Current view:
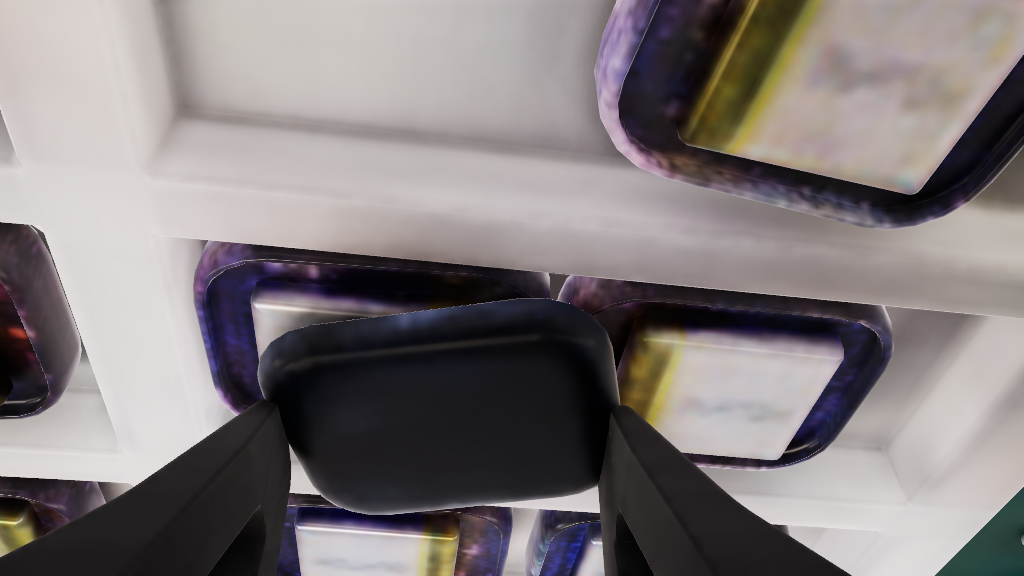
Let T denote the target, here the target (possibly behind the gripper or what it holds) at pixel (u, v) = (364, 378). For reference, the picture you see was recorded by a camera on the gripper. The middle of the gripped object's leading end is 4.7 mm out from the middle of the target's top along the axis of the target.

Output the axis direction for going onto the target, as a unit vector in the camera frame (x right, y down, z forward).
[0.00, -0.71, 0.70]
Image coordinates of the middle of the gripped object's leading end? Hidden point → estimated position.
(449, 412)
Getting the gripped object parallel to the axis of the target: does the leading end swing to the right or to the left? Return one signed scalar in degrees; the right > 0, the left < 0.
-1
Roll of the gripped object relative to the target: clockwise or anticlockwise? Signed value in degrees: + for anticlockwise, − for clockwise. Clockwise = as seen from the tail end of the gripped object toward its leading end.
+17
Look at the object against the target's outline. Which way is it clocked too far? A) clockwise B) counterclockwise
B
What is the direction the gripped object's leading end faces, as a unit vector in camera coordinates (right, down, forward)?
[0.00, -0.66, 0.75]
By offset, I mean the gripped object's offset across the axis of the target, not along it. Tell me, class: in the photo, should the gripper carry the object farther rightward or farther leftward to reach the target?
It should carry it farther leftward.
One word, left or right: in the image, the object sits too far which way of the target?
right
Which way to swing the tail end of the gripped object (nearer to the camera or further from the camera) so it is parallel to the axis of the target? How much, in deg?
Further, 4 degrees
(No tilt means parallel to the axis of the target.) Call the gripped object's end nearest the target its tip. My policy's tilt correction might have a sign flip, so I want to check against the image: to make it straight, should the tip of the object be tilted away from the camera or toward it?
The tip should be tilted toward the camera.
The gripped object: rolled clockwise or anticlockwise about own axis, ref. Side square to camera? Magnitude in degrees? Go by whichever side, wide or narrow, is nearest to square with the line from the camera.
Anticlockwise, 15 degrees
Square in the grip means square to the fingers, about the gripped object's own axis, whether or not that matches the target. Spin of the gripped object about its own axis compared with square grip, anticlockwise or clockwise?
Anticlockwise
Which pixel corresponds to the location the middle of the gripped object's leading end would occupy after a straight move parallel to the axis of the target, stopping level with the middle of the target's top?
(450, 385)
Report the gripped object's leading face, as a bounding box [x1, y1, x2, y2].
[233, 286, 630, 510]
